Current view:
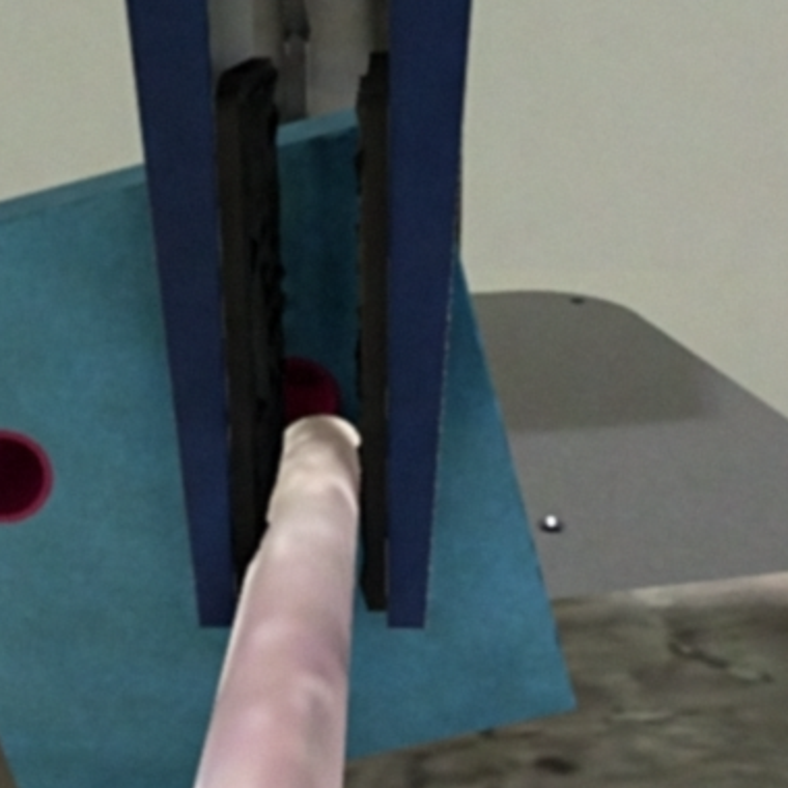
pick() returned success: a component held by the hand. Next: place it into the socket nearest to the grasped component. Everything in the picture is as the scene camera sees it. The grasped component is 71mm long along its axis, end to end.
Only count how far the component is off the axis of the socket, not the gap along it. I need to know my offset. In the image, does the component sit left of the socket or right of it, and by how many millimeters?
Right of it, 4.9 mm

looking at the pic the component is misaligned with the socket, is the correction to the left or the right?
to the left

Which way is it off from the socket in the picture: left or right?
Right

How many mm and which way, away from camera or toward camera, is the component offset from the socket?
2.6 mm away from the camera.
